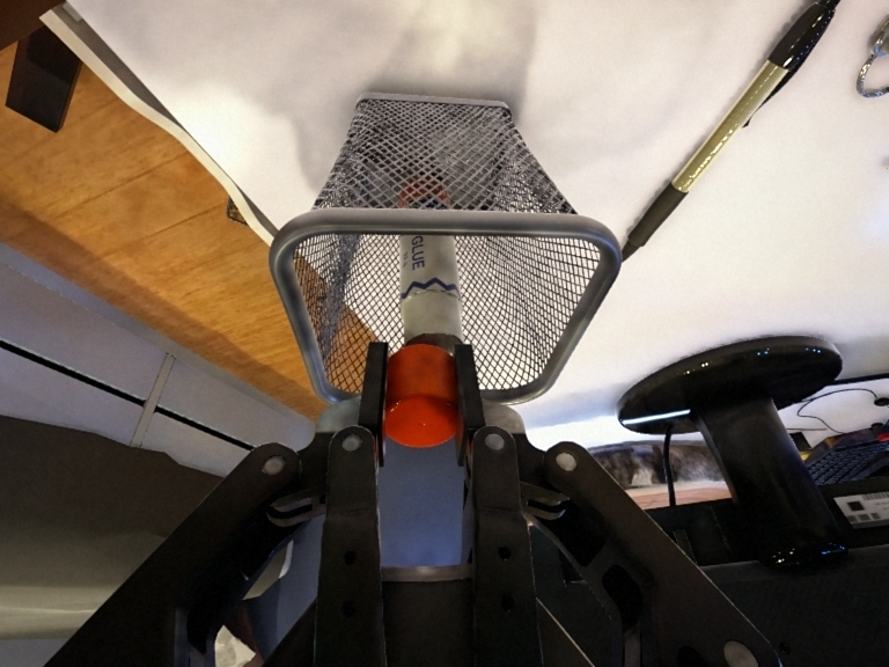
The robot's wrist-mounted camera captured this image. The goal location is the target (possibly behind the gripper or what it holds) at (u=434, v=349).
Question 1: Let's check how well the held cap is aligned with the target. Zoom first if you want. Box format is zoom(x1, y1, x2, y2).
zoom(310, 280, 500, 470)
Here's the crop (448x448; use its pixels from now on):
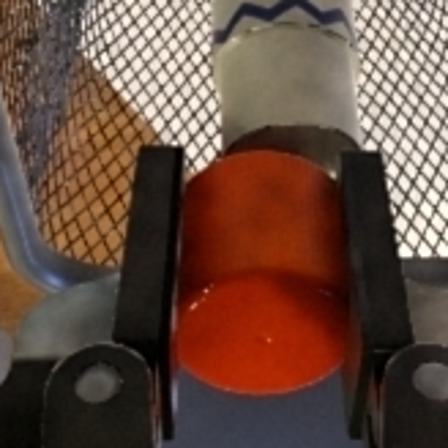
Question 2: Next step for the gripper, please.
Swing the held cap's back end 15.1° away from the camera, pivoting on its leading end. Shift the held cap 5.4 mm right. Then push it straight on.
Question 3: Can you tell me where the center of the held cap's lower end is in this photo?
[261, 215]
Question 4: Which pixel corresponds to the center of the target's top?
[292, 164]
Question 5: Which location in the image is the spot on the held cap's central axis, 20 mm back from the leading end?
[263, 313]
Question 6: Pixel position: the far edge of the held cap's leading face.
[265, 274]
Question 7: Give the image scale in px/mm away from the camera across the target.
3.4
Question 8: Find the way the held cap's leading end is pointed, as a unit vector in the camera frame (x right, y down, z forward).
[-0.06, -0.62, 0.78]
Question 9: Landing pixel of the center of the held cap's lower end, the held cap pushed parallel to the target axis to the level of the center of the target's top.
[259, 165]
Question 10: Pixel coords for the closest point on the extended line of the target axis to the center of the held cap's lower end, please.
[295, 214]
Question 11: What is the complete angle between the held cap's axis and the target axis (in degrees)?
15.1°
